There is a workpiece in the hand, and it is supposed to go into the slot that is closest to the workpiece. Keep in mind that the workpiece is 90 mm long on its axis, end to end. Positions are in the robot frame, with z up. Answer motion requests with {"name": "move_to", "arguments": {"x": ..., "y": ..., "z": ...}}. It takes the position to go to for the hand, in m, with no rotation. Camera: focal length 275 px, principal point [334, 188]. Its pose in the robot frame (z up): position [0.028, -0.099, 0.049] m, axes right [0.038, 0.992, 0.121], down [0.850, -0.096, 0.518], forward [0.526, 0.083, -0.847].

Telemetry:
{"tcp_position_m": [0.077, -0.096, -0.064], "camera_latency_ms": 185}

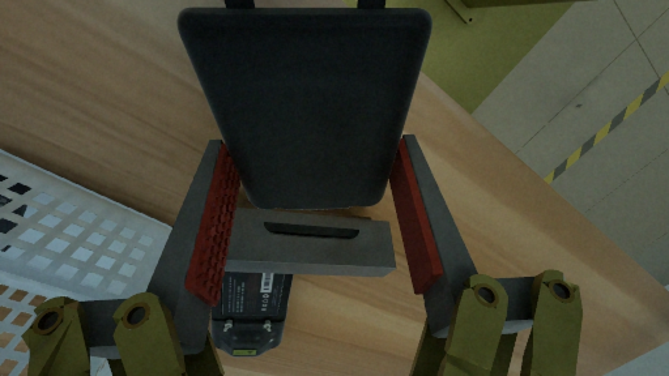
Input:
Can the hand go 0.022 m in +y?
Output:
{"name": "move_to", "arguments": {"x": 0.077, "y": -0.074, "z": -0.064}}

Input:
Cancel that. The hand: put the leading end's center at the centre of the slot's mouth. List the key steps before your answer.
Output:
Now at [0.077, -0.096, -0.064]
Move by [0.044, -0.003, -0.033]
x: 0.077 + 0.044 = 0.121
y: -0.096 - 0.003 = -0.099
z: -0.064 - 0.033 = -0.097
Answer: {"name": "move_to", "arguments": {"x": 0.121, "y": -0.099, "z": -0.097}}
